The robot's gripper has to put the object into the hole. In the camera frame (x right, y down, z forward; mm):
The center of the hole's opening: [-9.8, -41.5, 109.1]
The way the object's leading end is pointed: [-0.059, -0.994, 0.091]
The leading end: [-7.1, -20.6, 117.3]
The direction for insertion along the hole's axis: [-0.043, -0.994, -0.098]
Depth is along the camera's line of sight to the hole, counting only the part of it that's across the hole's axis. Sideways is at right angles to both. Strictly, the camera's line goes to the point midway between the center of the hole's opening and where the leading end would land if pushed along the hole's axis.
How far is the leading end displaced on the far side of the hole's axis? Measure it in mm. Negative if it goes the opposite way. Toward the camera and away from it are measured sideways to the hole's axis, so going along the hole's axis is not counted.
6.0
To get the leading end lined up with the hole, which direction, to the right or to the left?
left
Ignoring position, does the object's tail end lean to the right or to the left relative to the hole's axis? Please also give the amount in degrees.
0 deg
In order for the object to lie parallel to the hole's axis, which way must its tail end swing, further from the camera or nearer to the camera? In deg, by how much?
further, 11 deg
